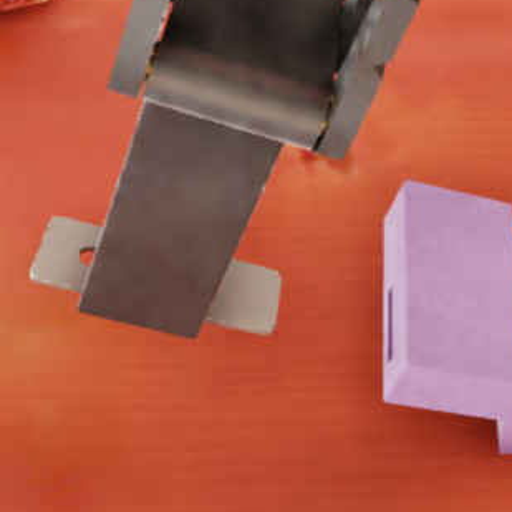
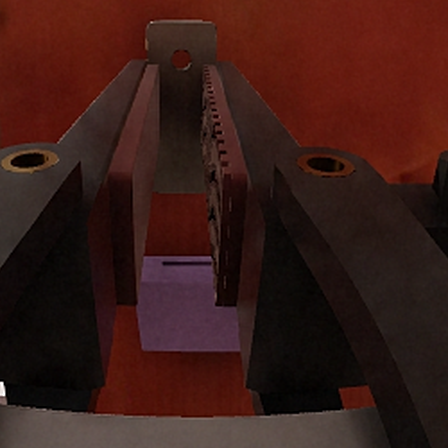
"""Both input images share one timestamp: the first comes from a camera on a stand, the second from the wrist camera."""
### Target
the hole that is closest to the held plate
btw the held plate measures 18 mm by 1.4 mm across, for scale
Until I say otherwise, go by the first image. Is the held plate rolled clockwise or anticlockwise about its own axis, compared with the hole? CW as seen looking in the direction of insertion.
Anticlockwise
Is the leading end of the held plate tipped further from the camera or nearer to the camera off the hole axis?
Nearer
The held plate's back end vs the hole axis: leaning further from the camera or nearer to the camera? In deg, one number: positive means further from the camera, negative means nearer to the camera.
+2
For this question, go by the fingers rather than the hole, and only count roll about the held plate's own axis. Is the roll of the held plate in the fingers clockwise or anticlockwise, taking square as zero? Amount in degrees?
2 degrees anticlockwise
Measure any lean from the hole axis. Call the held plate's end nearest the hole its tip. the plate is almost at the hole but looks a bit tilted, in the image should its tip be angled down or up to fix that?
its tip should be angled up.
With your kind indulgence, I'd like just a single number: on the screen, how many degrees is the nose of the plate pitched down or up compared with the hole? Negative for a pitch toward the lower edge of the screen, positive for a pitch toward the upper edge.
-3°
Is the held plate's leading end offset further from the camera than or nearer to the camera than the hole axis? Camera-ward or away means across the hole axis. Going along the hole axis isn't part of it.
Nearer
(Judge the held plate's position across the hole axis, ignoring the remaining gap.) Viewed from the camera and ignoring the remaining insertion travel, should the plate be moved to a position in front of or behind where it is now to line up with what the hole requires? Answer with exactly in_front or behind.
behind
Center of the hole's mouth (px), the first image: (390, 323)
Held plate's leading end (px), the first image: (278, 303)
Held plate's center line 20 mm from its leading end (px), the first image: (182, 280)
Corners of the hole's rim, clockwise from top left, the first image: (392, 285), (392, 357), (388, 364), (388, 292)
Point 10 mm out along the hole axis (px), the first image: (346, 315)
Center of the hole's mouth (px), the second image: (192, 263)
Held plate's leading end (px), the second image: (180, 192)
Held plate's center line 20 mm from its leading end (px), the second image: (180, 125)
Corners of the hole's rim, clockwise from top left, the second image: (162, 261), (223, 261), (223, 265), (161, 265)
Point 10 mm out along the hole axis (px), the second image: (190, 236)
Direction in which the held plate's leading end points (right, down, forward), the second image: [-0.01, 0.93, 0.37]
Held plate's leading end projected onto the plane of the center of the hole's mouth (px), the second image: (185, 268)
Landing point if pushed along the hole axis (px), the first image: (394, 324)
